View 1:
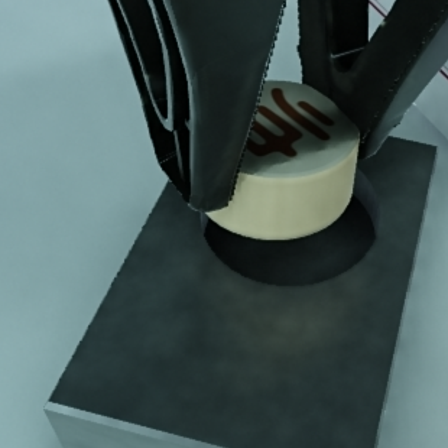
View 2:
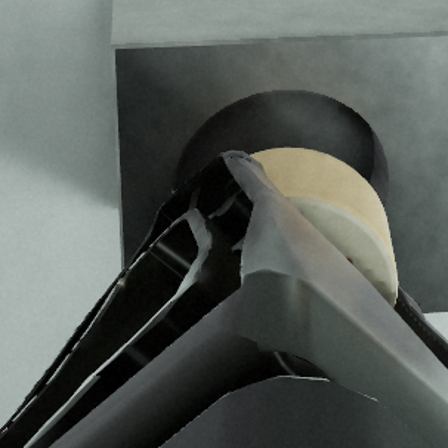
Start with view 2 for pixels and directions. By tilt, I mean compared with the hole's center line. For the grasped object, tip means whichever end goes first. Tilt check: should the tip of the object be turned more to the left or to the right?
left
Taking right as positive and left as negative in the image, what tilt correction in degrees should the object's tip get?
-9.1°
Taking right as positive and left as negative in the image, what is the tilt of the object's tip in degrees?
9.1°
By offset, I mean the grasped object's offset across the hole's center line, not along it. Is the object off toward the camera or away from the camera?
away from the camera
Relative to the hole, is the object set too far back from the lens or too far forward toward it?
Too far back from the lens, 3 mm.
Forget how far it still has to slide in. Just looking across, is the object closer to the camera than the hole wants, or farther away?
farther away
